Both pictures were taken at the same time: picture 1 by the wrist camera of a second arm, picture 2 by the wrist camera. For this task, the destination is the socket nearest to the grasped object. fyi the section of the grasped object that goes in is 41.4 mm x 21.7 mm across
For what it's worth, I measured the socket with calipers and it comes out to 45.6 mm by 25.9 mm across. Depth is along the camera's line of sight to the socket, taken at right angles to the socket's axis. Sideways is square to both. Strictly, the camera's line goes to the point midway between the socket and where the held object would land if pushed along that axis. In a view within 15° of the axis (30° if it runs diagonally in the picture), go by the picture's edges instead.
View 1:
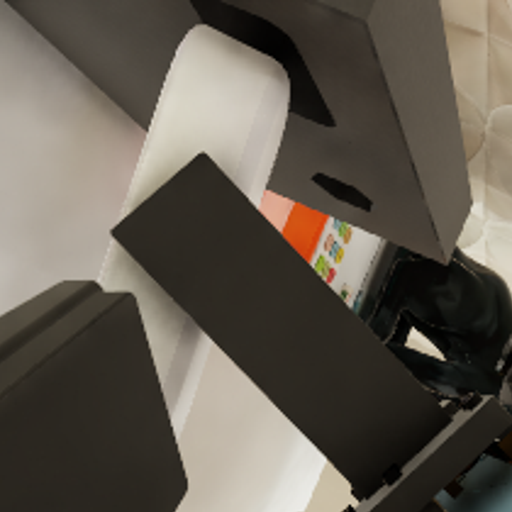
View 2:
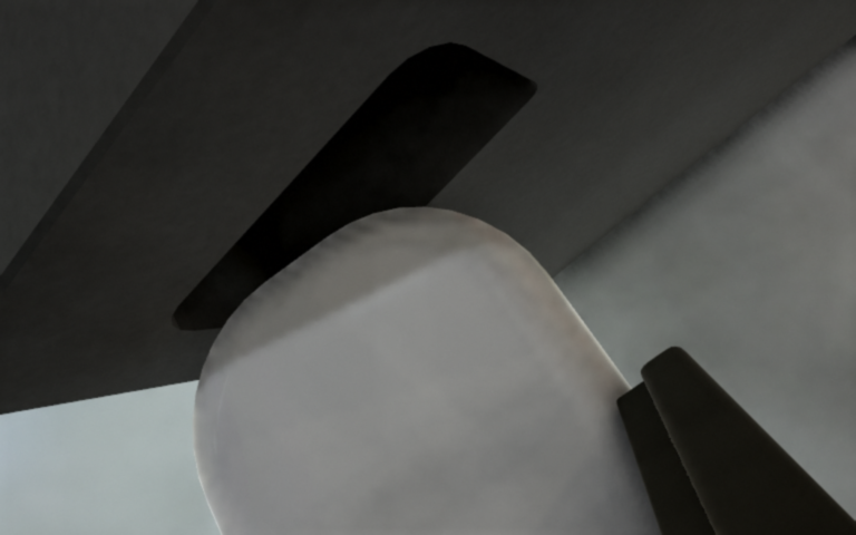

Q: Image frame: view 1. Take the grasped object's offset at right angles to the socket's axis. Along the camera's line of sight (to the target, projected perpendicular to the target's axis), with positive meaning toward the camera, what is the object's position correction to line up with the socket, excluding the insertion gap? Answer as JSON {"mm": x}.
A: {"mm": -7}
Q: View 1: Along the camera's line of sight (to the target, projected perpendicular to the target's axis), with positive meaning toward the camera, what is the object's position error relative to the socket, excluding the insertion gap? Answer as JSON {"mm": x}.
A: {"mm": 7}
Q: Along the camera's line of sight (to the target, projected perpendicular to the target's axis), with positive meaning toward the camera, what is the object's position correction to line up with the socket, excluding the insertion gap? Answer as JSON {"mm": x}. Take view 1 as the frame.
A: {"mm": -7}
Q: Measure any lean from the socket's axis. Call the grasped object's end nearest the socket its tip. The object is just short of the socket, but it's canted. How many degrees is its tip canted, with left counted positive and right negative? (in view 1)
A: +3.8°
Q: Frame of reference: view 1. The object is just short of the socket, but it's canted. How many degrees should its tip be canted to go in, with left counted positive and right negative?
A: -3.8°
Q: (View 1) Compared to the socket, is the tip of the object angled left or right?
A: Left.
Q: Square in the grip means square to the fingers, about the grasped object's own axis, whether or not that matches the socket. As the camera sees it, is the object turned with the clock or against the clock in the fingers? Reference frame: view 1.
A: with
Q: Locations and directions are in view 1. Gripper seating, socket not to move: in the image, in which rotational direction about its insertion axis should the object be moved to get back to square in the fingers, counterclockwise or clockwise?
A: Counterclockwise
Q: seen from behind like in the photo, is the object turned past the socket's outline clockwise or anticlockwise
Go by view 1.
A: clockwise
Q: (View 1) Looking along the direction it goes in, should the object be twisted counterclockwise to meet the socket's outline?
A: Yes.
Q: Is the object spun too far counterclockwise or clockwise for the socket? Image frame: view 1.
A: Clockwise
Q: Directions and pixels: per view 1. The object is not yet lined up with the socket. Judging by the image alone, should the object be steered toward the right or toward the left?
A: Toward the right
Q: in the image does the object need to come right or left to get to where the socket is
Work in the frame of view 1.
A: right
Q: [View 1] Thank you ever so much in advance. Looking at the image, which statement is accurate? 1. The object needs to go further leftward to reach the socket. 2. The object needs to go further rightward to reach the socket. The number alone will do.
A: 2
